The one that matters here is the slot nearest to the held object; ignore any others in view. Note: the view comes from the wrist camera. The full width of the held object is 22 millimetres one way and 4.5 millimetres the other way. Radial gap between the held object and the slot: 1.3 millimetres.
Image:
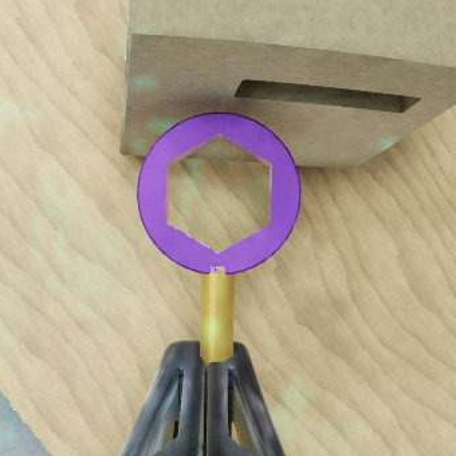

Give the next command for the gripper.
Tilt the held object's rear end 6.5 degrees toward the viewer, pivoting on its leading end. Roll it 9.9 degrees clockwise, as seen from its rear end. Move the held object 0.0145 m to the right and 0.0026 m toward the viewer. Then guide it straight in.

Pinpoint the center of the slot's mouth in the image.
(328, 96)

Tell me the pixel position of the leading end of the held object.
(220, 114)

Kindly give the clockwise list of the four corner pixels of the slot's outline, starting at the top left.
(242, 79), (423, 98), (402, 113), (233, 97)

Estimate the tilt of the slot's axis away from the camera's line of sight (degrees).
70.8 degrees

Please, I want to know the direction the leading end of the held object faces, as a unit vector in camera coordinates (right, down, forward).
[0.02, -1.00, -0.05]

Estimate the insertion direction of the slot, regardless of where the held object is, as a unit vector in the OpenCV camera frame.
[0.02, -1.00, 0.07]

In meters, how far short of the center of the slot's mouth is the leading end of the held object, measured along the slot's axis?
0.0019 m

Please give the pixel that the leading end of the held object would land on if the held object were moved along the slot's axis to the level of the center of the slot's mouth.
(221, 101)
